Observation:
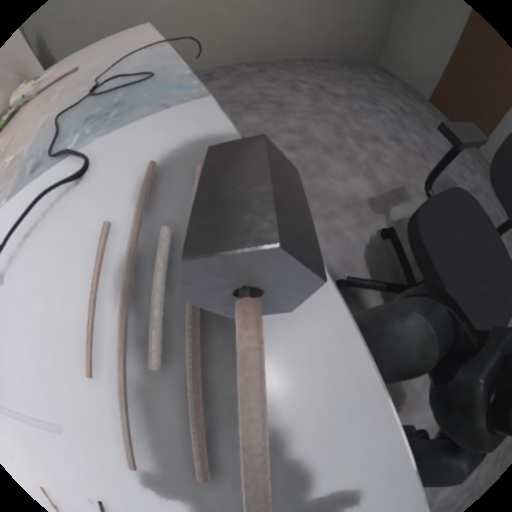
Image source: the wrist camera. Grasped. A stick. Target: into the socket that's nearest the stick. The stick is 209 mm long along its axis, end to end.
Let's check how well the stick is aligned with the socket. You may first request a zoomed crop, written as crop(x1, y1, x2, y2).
crop(180, 260, 330, 410)
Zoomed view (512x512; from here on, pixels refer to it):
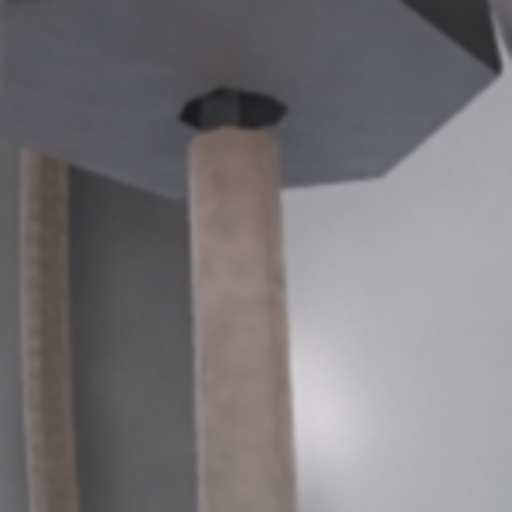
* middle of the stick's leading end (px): (231, 140)
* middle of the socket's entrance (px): (233, 112)
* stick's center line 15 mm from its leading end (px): (238, 328)
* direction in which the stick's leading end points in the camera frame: [-0.04, -0.87, 0.49]
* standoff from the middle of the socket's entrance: 2 mm
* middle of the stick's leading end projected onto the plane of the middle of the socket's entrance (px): (231, 116)
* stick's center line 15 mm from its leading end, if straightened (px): (235, 325)
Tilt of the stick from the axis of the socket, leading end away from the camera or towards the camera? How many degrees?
6° towards
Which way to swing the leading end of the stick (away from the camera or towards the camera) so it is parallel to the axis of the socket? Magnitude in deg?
6° away
